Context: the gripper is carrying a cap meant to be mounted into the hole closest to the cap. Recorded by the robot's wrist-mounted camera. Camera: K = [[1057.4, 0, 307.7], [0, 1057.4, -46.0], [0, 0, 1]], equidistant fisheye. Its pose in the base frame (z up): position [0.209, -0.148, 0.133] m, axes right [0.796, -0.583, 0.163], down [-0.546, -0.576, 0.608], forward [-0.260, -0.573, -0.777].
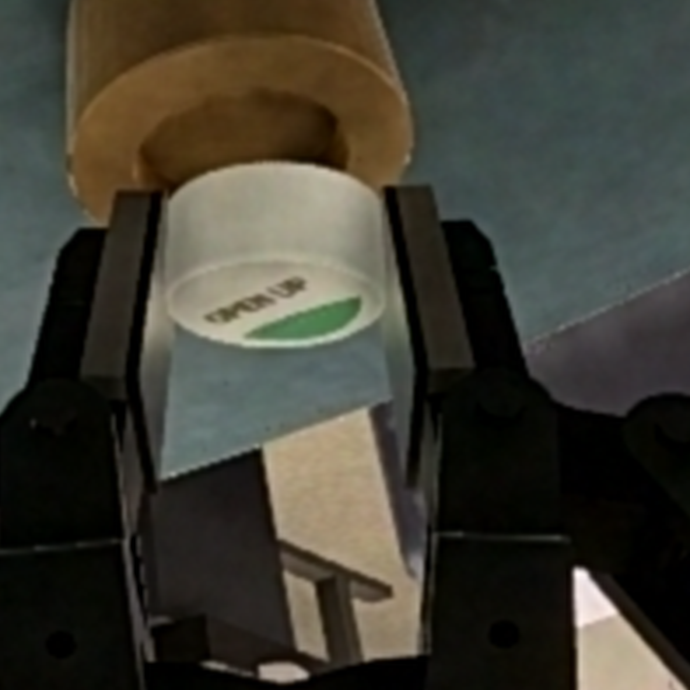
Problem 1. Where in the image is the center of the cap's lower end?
(274, 219)
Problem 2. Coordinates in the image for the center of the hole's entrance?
(243, 165)
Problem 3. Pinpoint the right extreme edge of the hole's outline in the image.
(349, 147)
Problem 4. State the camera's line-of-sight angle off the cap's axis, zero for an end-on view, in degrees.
61°
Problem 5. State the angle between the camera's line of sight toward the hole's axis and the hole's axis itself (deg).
49°
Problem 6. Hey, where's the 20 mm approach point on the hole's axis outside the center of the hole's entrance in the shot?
(261, 275)
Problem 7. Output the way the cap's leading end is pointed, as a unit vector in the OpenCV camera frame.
[-0.02, -0.73, 0.68]
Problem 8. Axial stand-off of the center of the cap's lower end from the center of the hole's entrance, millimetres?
10.4 mm
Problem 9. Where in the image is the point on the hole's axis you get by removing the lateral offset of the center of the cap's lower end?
(252, 220)
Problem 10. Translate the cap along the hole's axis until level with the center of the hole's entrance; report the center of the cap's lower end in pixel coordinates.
(264, 164)
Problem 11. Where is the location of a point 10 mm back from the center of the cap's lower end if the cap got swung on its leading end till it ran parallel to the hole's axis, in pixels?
(285, 276)
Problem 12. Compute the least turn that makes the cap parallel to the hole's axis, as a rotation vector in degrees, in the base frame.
[-2, 12, 0]
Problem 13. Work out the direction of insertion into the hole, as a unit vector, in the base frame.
[0.00, 0.00, -1.00]
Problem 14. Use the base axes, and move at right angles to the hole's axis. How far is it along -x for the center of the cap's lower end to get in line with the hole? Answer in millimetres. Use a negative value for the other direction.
2.4
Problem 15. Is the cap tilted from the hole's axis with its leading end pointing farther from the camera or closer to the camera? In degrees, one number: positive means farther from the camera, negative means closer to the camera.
-8
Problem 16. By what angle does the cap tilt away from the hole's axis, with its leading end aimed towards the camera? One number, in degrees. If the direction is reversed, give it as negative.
8
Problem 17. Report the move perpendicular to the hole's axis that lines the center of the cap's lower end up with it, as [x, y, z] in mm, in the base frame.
[-2.4, 2.1, 0.0]
